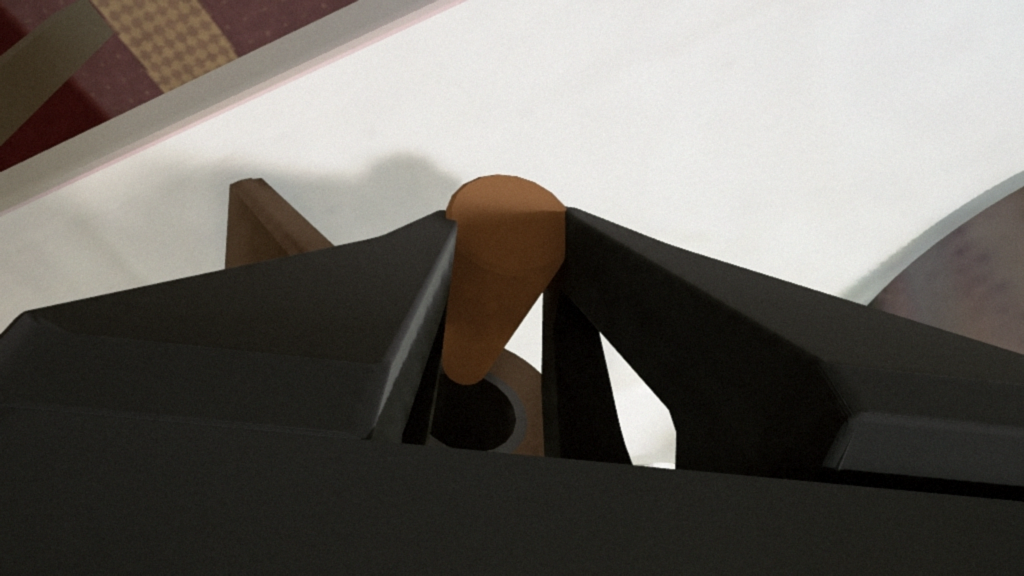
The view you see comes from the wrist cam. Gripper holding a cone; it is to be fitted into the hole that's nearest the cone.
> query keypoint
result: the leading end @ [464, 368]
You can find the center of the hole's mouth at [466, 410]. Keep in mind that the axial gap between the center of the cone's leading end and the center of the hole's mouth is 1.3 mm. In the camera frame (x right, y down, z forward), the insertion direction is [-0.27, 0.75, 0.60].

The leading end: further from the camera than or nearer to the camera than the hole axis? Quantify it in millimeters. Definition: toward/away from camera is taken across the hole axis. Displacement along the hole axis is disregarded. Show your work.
Leading end at [464, 368], hole at [466, 410]
Gap along the axis ≈ 1.3 mm
Pushed straight in, it lands at [462, 373]
Its miss has a component of 33.5 px further from the camera
Scale that way ≈ 4.24 px/mm
Offset = 33.5 / 4.24 = 7.9 mm
=> Further, 7.9 mm
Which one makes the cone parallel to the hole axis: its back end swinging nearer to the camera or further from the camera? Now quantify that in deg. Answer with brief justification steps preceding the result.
If it were straight, the cone would be seen about 46° from end-on
It's seen about 30° from end-on
Its back end leans 46 - 30 = 16° nearer to the camera, so its leading end points further from the camera
=> Further, 16°
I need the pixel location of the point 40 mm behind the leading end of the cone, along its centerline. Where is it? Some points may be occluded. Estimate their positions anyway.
[512, 219]
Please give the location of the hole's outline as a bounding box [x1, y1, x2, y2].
[415, 372, 515, 451]
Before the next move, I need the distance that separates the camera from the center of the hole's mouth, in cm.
12.7 cm
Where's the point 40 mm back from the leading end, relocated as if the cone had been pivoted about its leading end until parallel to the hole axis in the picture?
[530, 172]
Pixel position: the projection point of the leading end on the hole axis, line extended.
[468, 405]
